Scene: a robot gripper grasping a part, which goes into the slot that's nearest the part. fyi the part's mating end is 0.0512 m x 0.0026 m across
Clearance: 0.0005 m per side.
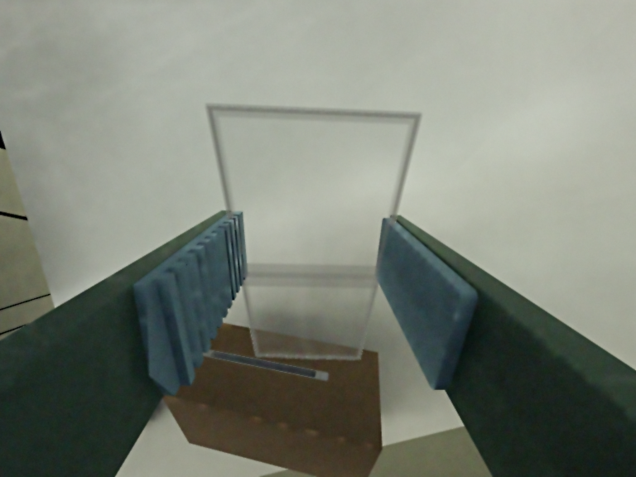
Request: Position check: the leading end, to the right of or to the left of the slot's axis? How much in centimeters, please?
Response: 2.20 cm right
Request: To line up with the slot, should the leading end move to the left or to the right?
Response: left
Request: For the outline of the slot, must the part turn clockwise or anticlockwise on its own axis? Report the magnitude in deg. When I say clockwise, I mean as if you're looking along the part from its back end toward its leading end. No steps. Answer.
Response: 9.9° clockwise
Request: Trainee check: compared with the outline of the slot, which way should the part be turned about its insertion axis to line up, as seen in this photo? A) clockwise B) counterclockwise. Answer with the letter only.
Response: A
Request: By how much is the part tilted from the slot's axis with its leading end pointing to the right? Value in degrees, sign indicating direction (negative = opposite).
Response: 1.0
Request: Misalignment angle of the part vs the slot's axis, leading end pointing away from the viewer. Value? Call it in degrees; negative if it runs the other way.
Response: 2.1
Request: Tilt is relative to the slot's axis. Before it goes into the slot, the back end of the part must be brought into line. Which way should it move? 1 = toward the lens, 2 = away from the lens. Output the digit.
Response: 2
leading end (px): [308, 357]
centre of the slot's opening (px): [262, 363]
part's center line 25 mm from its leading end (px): [309, 325]
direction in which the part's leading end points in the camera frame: [-0.04, 0.83, 0.56]
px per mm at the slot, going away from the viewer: 2.0
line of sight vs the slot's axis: 31.5°
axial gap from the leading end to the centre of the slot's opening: 0.19 cm
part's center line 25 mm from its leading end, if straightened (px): [309, 323]
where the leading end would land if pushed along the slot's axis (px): [308, 359]
